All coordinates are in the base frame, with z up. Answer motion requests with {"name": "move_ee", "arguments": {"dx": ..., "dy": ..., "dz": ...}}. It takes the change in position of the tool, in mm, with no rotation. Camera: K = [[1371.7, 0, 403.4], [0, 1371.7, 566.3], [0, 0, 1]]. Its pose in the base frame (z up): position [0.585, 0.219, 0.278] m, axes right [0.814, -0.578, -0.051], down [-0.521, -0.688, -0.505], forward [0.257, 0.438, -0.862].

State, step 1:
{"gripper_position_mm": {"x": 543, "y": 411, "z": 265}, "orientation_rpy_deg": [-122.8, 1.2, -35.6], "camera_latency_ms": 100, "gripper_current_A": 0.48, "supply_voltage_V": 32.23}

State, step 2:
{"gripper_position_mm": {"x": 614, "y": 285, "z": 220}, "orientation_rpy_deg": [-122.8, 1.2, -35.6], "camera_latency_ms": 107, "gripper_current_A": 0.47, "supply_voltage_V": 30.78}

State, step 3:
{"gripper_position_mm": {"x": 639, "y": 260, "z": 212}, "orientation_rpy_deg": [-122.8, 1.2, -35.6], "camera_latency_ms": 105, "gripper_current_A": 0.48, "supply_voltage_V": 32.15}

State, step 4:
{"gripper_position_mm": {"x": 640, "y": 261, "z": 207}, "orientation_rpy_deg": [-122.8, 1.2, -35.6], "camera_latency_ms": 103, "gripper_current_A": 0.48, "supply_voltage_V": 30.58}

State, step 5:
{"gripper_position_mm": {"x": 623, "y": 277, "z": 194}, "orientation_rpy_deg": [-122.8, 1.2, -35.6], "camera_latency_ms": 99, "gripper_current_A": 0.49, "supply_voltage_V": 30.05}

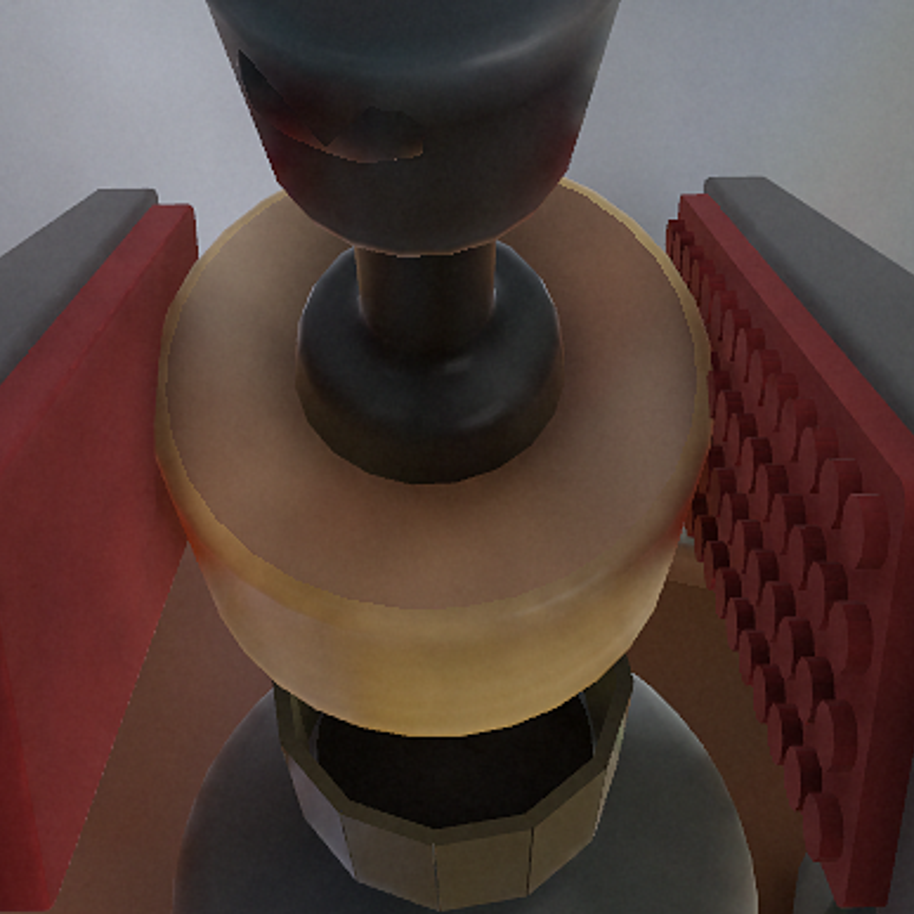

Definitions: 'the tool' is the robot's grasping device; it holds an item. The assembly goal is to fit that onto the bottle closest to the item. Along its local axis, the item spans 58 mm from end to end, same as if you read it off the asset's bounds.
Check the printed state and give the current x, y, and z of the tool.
{"x": 623, "y": 277, "z": 194}
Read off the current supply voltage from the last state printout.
30.05 V
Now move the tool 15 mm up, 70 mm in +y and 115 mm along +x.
{"name": "move_ee", "arguments": {"dx": 115, "dy": 70, "dz": 15}}
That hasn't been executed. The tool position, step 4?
{"x": 640, "y": 261, "z": 207}
